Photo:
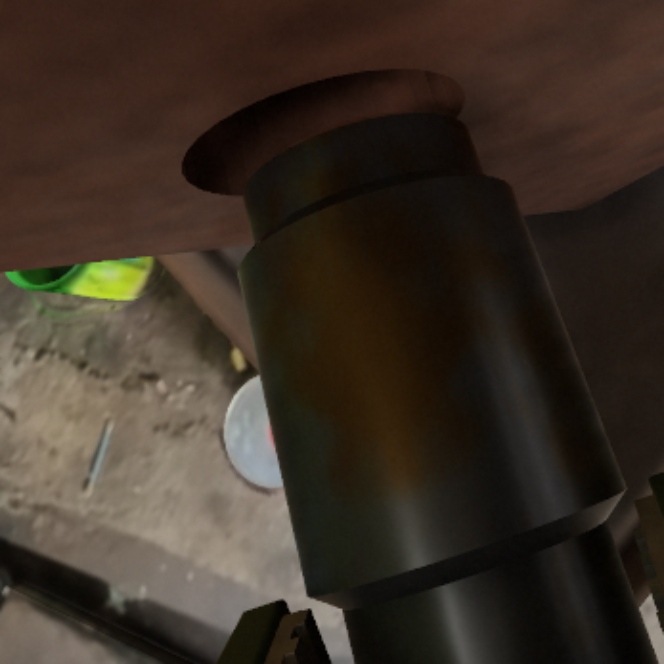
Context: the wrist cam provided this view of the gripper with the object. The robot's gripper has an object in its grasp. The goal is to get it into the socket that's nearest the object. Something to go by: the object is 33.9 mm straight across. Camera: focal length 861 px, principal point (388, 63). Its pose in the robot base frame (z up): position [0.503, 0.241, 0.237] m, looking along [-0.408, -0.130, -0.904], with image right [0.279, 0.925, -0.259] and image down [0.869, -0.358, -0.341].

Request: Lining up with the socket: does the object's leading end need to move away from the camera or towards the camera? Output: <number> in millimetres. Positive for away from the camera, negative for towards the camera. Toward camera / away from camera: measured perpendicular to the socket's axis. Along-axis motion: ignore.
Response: 1.7
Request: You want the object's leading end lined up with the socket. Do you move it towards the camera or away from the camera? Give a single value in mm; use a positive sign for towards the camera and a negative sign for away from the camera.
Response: -1.7
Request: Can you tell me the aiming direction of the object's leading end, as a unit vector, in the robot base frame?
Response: [-1.00, -0.02, -0.04]
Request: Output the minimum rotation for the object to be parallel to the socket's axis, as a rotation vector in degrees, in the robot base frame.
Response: [0, 2, -1]
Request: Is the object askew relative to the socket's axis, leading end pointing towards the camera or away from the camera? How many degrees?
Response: away, 2°
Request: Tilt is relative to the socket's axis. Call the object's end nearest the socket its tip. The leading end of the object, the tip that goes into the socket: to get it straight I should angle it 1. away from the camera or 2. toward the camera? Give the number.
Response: 2
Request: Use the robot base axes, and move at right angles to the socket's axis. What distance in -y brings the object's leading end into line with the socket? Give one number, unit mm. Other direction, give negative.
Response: 3.0
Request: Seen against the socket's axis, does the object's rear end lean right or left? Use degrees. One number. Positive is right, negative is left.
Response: 0
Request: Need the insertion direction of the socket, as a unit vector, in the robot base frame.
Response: [-1.00, 0.00, 0.00]
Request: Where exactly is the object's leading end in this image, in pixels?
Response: (354, 155)
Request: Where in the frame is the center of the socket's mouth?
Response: (327, 139)
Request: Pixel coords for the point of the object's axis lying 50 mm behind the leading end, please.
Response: (488, 606)
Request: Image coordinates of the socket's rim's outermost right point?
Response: (465, 99)
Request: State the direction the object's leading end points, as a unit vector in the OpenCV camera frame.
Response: [-0.29, -0.85, 0.44]
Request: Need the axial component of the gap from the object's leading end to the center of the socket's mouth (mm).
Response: 3.6 mm
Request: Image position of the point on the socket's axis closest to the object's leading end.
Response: (334, 165)
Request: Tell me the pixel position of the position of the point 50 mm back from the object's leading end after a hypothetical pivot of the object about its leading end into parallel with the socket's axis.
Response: (483, 604)
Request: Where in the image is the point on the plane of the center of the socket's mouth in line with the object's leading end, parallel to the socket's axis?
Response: (346, 129)
